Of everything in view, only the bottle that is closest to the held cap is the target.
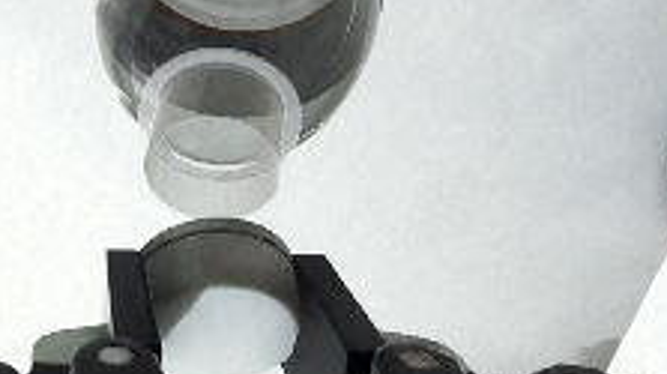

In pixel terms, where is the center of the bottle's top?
(218, 121)
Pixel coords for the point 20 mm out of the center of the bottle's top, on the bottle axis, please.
(208, 188)
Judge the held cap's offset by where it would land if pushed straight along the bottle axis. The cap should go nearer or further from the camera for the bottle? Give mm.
Nearer, 14.9 mm.
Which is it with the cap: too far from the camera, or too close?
Too far from the camera, 14.9 mm.
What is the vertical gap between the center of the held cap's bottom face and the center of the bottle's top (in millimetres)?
27.1 mm
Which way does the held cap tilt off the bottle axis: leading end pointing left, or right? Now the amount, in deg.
left, 9.9°
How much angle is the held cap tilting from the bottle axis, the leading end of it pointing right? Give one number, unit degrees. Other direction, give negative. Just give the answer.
-9.9
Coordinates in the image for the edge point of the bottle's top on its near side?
(226, 52)
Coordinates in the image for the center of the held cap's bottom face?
(211, 275)
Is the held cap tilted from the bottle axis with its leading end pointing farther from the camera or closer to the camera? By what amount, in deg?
0.0°
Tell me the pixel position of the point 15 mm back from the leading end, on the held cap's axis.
(219, 338)
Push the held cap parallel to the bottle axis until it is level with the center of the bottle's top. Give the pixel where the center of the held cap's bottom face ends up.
(223, 180)
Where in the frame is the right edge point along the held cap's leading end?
(293, 275)
